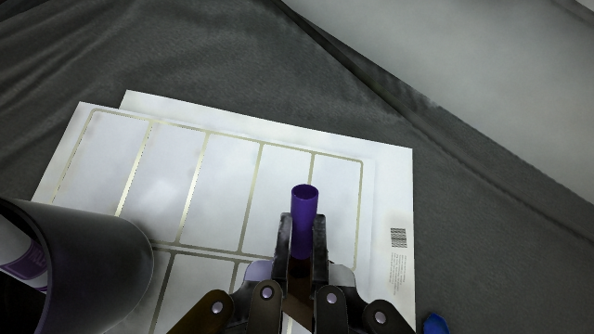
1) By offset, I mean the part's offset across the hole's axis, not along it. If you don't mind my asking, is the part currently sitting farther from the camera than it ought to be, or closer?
farther
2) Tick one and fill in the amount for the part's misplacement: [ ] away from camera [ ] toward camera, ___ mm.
Away from camera, 8.1 mm
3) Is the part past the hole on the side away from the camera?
Yes
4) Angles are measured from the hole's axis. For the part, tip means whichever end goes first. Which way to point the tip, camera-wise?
Away from the camera.
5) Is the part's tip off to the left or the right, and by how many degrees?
The left, 4.3°
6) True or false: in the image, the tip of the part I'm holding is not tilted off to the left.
False
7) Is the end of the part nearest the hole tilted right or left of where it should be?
left
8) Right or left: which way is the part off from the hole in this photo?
It's off to the right.
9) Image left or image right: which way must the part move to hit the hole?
Image left
